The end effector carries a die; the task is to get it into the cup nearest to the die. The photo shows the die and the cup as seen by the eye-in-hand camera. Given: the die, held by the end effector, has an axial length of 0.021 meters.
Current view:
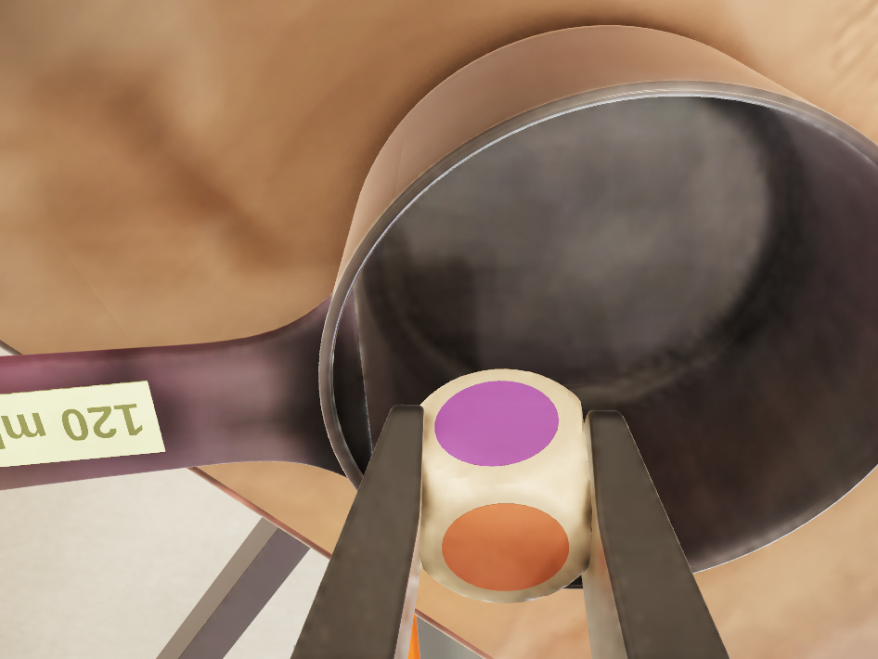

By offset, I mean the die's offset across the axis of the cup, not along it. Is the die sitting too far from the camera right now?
Yes
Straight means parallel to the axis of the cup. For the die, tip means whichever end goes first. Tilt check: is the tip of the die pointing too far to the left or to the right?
right
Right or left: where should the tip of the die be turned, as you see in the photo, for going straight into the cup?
left
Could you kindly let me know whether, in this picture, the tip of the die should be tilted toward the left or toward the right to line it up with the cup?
The tip should be tilted toward the left.
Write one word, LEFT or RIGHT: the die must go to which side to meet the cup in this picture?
RIGHT
